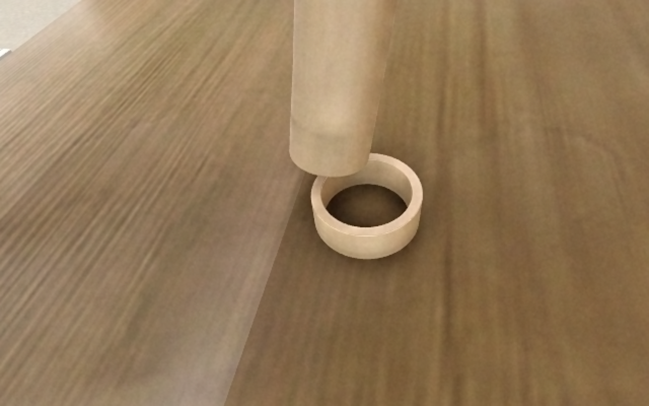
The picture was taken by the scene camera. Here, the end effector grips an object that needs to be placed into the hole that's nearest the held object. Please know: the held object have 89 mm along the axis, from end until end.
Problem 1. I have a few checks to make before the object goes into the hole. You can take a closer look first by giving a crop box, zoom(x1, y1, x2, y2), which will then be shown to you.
zoom(170, 0, 500, 330)
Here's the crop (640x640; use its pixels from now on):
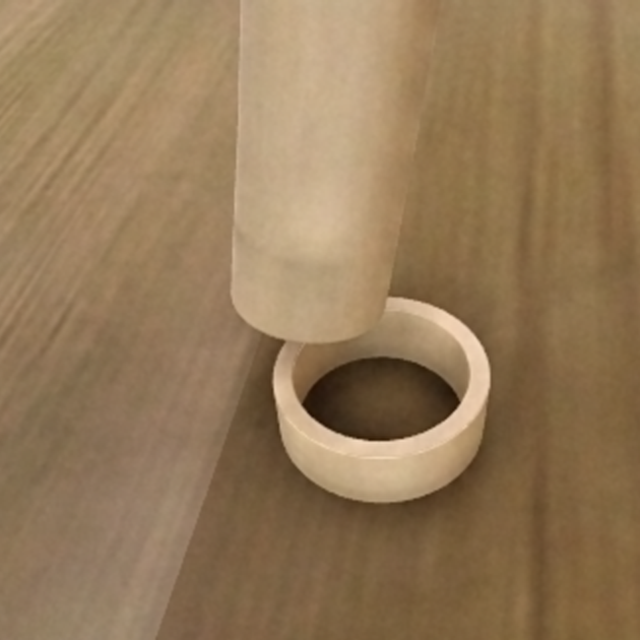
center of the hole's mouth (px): (379, 370)
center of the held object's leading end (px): (308, 299)
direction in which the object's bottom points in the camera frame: [-0.07, 0.75, 0.66]
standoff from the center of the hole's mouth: 0.0070 m
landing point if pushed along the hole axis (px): (311, 325)
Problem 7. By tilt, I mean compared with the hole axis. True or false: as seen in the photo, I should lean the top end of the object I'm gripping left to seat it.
True
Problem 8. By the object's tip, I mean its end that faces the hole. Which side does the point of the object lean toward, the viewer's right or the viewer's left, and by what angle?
The viewer's left, 8.8°
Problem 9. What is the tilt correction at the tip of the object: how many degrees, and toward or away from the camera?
8.6° away from the camera
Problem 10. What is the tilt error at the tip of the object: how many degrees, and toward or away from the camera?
8.6° toward the camera
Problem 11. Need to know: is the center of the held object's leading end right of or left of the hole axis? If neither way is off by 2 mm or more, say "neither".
left
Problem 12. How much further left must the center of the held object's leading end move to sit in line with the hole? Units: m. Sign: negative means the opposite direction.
-0.0128
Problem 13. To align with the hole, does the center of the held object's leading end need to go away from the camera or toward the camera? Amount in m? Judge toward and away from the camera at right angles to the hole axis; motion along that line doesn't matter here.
toward, 0.0131 m
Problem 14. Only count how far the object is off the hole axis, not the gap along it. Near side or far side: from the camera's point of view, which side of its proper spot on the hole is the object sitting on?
Far side
